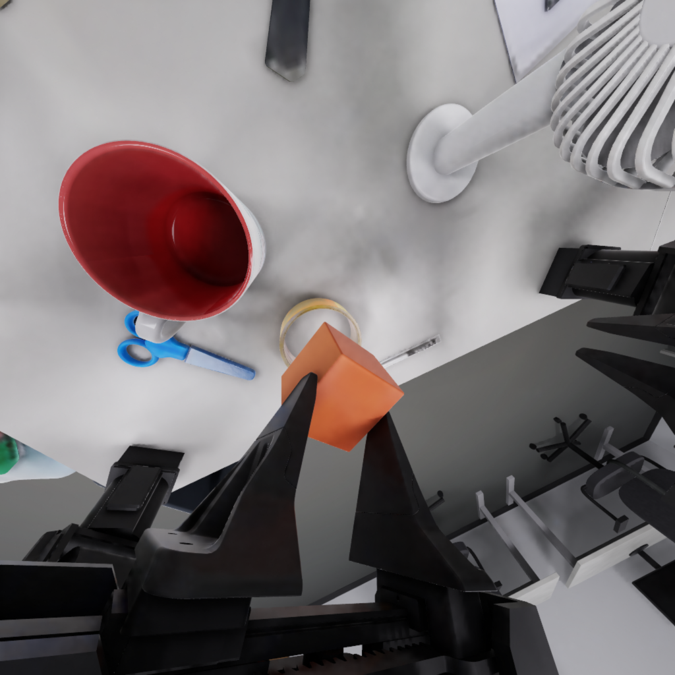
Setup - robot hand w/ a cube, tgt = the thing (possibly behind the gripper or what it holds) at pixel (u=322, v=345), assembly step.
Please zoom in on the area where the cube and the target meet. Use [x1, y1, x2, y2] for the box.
[170, 210, 420, 460]
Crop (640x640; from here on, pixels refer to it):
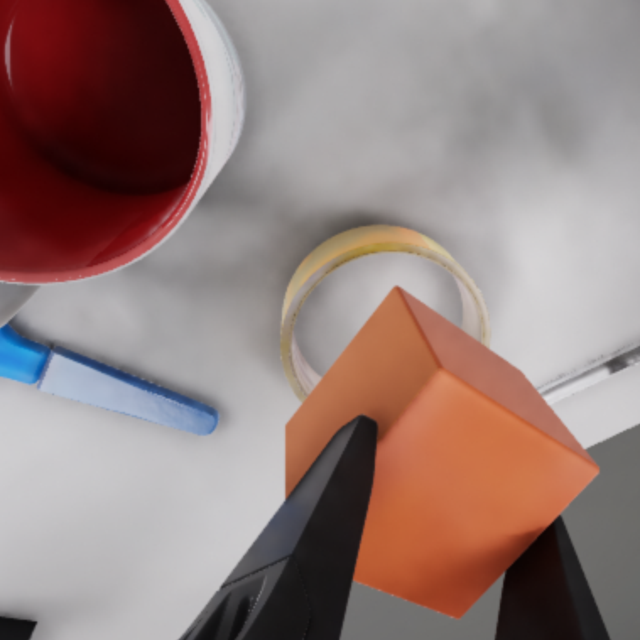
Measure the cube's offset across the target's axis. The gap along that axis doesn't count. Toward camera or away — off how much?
16 mm toward the camera.
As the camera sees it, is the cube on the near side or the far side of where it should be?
the near side
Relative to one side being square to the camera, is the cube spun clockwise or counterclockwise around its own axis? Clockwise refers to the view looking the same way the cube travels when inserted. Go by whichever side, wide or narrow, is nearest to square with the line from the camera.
Counterclockwise
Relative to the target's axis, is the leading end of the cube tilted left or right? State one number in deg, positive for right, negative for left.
-1
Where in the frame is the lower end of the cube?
(407, 397)
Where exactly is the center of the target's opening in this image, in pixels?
(390, 346)
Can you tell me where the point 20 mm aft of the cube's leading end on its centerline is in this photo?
(422, 437)
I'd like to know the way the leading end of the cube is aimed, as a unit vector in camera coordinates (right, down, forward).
[-0.24, -0.40, 0.88]
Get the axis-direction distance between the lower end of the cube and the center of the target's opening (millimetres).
64 mm
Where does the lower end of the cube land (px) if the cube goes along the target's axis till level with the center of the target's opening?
(378, 313)
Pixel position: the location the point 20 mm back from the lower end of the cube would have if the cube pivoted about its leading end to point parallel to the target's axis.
(421, 437)
